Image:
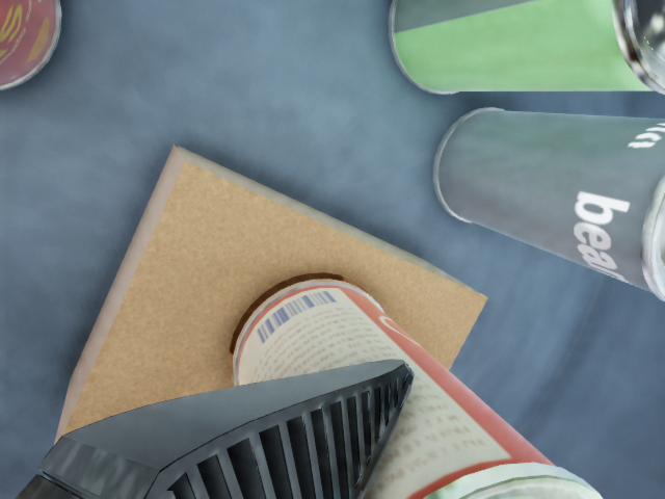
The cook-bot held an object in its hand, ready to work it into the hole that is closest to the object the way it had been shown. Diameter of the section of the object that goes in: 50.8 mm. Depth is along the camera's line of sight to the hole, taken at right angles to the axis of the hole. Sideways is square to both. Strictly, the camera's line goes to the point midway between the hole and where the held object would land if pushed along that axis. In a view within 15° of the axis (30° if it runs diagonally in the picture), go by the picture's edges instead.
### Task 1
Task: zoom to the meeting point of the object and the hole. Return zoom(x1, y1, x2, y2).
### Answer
zoom(80, 99, 480, 499)
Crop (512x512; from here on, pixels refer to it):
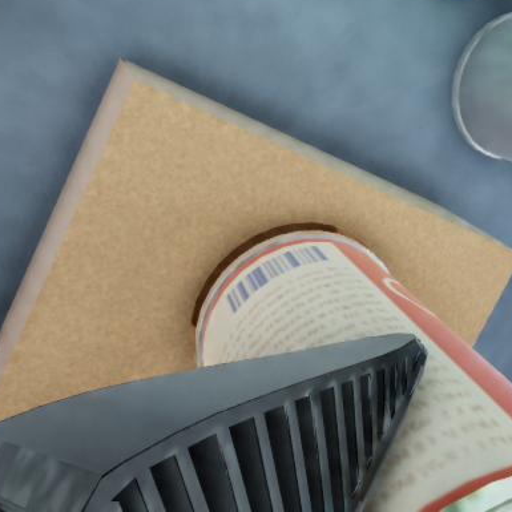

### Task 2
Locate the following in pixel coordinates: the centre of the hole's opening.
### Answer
(295, 320)

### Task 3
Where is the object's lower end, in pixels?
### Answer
(301, 329)

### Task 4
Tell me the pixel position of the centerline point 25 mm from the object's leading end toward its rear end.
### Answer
(335, 384)

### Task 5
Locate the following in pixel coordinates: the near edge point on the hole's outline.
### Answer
(243, 242)

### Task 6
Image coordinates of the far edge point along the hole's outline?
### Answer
(339, 388)

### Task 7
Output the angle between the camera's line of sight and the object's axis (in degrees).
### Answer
31.8

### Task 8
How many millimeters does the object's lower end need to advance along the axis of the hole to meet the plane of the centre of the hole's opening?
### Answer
5.8 mm

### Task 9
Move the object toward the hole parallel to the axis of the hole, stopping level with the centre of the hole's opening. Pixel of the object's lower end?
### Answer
(293, 318)

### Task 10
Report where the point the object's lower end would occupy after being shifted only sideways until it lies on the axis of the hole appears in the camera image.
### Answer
(302, 331)

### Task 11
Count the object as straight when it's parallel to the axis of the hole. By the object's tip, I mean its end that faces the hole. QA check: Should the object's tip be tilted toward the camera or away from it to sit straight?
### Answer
The tip should be tilted 3.2° toward the camera.

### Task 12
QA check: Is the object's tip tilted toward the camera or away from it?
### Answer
The tip is tilted 3.2° away from the camera.

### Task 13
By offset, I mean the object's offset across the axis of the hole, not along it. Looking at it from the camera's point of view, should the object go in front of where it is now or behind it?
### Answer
behind

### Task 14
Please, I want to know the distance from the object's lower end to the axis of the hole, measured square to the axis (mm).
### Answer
0.7
